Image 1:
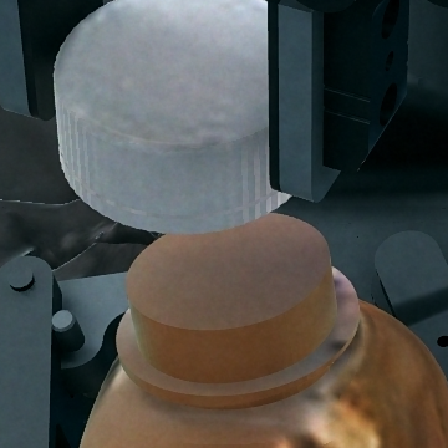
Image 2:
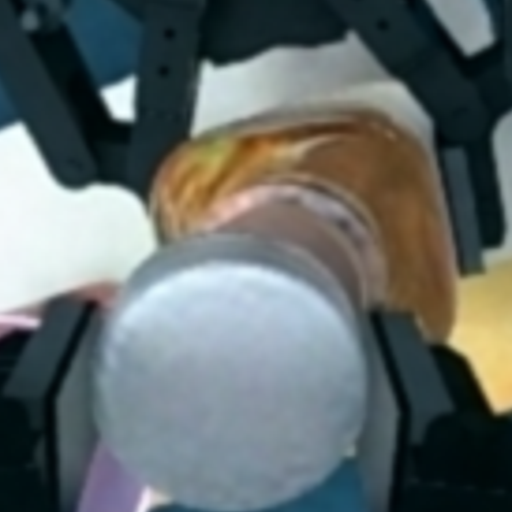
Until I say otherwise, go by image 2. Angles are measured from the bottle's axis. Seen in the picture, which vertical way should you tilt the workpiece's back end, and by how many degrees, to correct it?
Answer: Up, 6°
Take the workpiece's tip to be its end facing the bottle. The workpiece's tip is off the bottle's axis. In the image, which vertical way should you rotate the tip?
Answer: Down
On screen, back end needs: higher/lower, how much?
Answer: Higher, 6°
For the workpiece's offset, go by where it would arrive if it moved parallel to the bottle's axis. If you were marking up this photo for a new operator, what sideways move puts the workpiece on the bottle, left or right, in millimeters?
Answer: Right, 2.0 mm
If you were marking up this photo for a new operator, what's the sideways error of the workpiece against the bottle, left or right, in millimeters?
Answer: Left, 2.0 mm
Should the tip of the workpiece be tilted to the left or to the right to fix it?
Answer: The tip should be tilted to the right.
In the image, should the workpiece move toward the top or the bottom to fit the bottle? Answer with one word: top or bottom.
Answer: top
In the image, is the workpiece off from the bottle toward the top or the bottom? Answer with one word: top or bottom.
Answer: bottom
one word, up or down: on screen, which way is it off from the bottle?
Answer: down
